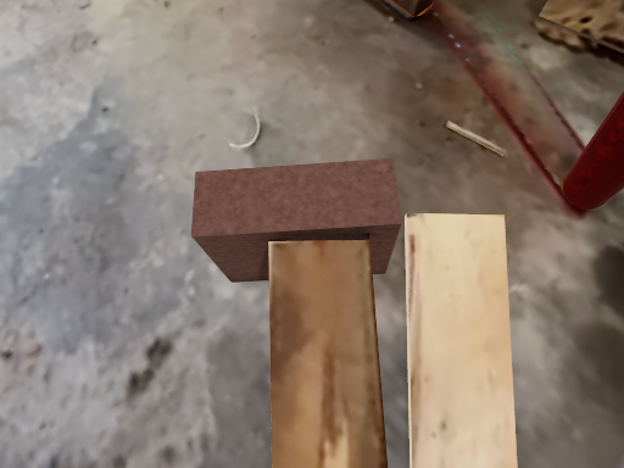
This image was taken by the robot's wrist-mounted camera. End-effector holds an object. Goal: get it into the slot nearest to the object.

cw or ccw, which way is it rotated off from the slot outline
cw
